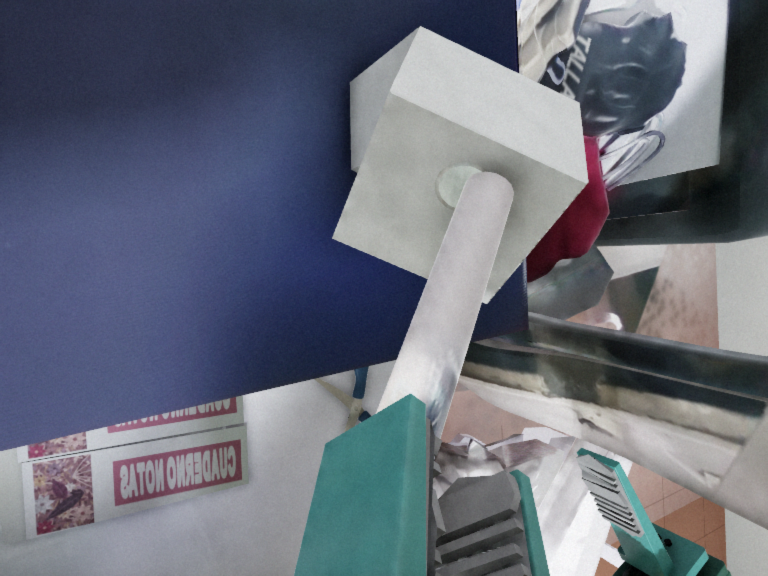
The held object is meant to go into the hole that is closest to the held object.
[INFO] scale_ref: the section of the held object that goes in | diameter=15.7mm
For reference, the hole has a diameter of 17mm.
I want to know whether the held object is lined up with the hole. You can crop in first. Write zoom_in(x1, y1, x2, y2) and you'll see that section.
zoom_in(370, 100, 600, 330)
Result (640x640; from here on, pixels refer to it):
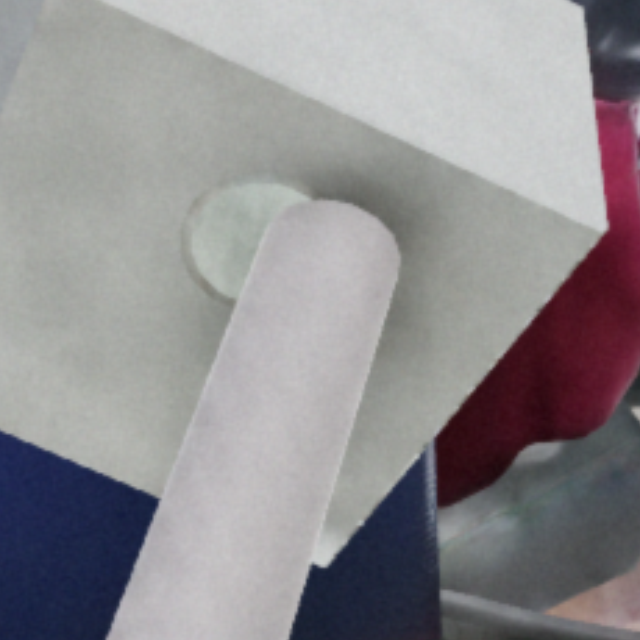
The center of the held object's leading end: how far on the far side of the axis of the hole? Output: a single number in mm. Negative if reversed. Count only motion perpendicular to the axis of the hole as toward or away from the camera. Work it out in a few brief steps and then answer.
Leading end at (330, 254), hole at (262, 246)
Gap along the axis ≈ 4.4 mm
Pushed straight in, it lands at (333, 233)
Its miss has a component of 21.4 px towards the camera
Scale that way ≈ 7.22 px/mm
Offset = 21.4 / 7.22 = 3.0 mm
Answer: -3.0
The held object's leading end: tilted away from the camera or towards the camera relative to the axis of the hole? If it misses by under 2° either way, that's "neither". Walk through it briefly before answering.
Leading end at (330, 254)
50 mm back along its center line: (210, 602)
If it were straight, that would be at (291, 568)
The difference has a component of 55.1 px away from the camera
At about 7.25 px/mm, that's 55.1 / 7.25 = 7.6 mm
Its back end leans asin(7.6 / 50) = 9° that way, so its leading end points towards the camera
Answer: towards
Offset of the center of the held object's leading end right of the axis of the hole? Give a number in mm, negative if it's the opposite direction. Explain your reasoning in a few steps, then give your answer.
Leading end at (330, 254), hole at (262, 246)
Gap along the axis ≈ 4.4 mm
Pushed straight in, it lands at (333, 233)
Its miss has a component of 68.0 px right
Scale that way ≈ 8.56 px/mm
Offset = 68.0 / 8.56 = 7.9 mm
Answer: 7.9
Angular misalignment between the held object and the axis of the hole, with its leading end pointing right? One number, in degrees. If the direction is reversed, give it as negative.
8
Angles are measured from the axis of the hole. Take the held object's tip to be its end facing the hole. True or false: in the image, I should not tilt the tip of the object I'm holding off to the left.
False
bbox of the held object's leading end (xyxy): [263, 200, 399, 305]
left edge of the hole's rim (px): (190, 237)
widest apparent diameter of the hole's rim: 146 px
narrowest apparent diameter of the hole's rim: 121 px
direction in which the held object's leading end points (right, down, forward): [0.34, -0.77, 0.54]
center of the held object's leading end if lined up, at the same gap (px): (258, 267)
